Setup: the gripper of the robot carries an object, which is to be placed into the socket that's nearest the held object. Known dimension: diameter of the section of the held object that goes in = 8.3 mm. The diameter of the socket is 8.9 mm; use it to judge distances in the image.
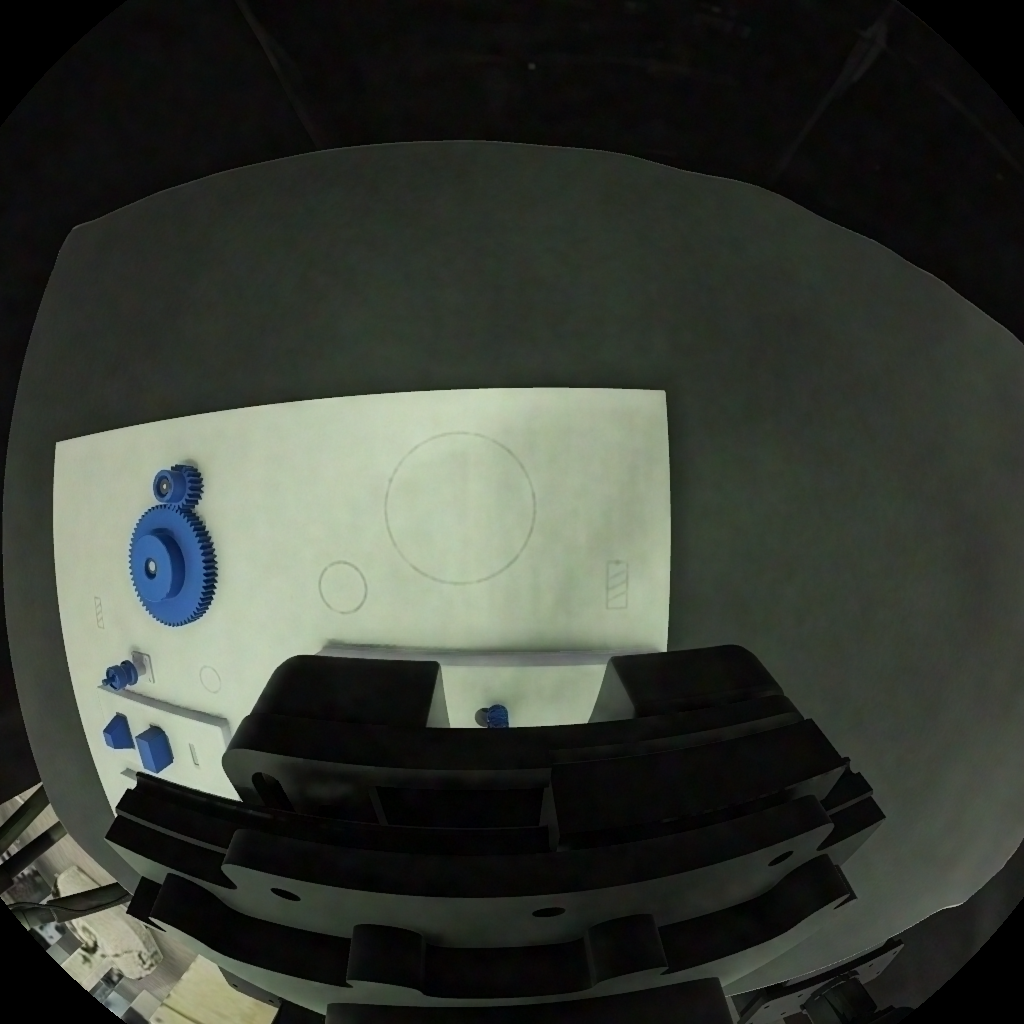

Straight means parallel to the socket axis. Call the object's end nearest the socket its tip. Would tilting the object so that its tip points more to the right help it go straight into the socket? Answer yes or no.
yes
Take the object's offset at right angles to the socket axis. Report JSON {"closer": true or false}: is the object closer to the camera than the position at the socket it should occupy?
{"closer": true}
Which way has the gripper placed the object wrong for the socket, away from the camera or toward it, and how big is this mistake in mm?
Toward the camera, 4.0 mm.
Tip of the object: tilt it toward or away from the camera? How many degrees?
Away, 5°
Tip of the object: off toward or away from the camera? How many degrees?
Toward, 5°
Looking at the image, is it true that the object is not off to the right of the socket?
No
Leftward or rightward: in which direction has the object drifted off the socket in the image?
Rightward
